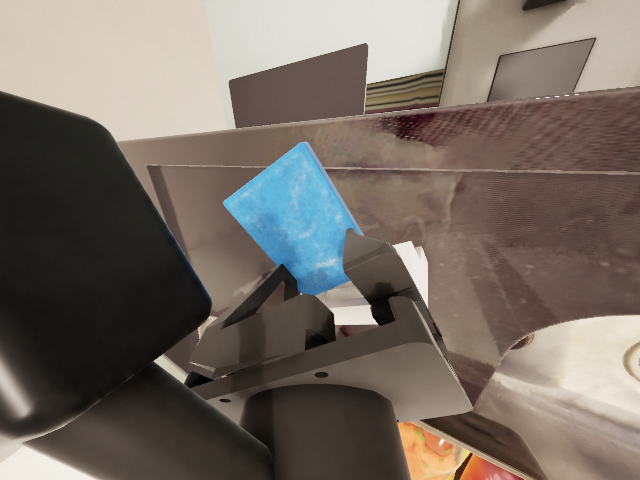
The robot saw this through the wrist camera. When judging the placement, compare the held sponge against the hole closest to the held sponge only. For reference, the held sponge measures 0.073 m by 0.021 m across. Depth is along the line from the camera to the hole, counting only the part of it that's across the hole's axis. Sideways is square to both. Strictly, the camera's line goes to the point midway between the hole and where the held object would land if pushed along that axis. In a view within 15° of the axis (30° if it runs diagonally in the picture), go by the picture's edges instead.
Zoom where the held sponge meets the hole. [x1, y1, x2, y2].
[190, 100, 430, 340]
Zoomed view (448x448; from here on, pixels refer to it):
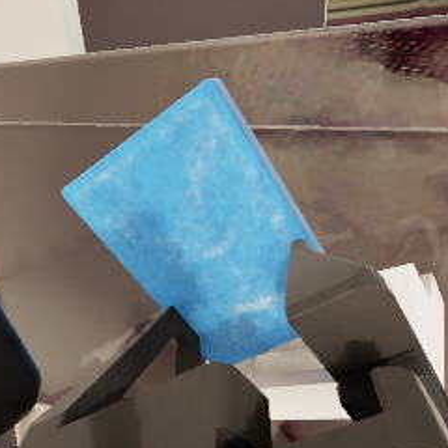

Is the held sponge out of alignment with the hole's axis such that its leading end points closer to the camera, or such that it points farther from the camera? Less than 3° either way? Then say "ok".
closer

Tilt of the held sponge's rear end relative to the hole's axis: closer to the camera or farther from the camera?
farther

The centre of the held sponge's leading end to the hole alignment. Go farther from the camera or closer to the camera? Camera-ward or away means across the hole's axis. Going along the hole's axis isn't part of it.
farther

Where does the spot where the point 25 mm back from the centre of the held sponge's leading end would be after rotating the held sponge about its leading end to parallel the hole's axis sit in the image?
(253, 297)

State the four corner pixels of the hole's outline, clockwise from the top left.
(242, 339), (371, 317), (369, 363), (228, 377)

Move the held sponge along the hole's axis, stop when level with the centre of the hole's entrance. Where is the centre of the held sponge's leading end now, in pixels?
(297, 351)

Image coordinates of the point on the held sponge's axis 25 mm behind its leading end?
(254, 295)

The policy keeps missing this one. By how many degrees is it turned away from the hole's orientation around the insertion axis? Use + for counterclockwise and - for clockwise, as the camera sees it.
17.7°

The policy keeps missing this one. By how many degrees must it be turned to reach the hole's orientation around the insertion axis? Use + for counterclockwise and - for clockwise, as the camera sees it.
-17.7°

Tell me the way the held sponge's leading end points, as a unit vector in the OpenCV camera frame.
[0.54, 0.76, 0.36]

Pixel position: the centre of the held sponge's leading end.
(281, 332)

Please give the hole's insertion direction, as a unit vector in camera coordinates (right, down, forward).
[0.55, 0.72, 0.43]

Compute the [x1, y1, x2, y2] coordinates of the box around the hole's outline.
[228, 317, 371, 377]

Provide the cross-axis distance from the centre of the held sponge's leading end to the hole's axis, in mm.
2.3
